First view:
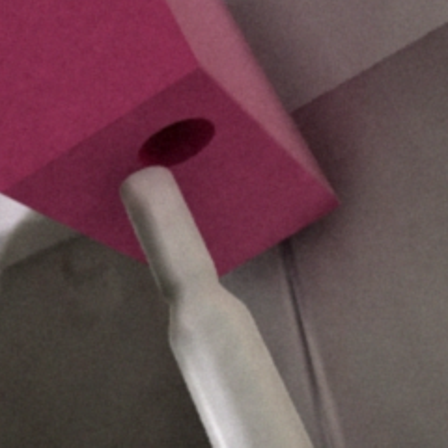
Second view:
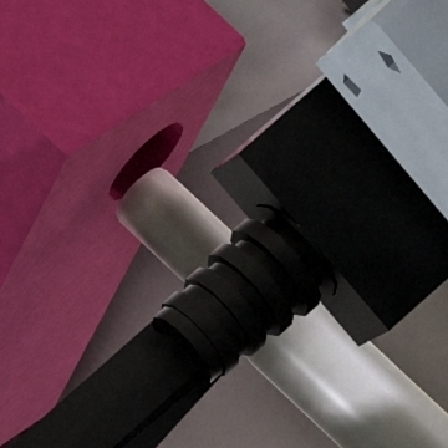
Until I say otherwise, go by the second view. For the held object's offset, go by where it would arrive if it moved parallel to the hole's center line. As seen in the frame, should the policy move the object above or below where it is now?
Above

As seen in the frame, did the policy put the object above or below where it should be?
Below

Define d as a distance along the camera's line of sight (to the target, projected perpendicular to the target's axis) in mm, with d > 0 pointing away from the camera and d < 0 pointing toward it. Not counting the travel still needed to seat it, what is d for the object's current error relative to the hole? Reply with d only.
-4.3
